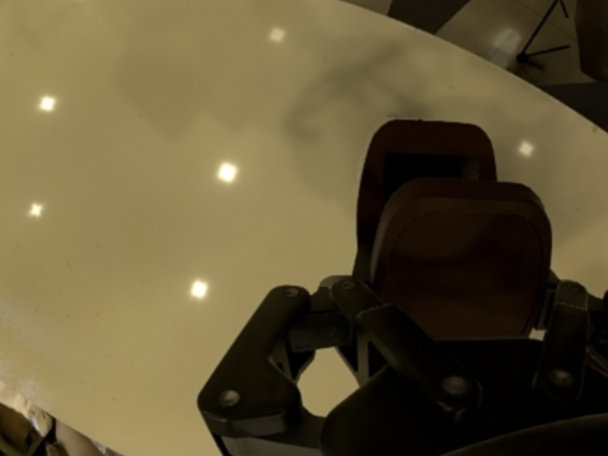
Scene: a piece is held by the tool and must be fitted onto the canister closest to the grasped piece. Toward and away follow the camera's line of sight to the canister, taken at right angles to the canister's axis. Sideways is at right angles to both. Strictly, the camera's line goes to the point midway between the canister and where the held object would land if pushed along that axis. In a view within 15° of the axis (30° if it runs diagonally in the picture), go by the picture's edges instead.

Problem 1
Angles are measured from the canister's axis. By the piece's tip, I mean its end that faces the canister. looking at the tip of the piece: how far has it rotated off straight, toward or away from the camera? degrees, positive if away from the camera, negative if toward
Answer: -6°

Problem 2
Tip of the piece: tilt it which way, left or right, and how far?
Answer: 10° to the left

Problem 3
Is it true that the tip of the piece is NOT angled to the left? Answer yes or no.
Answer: yes

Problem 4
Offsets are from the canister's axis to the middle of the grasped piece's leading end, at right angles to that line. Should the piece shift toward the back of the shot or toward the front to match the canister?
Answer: Toward the front
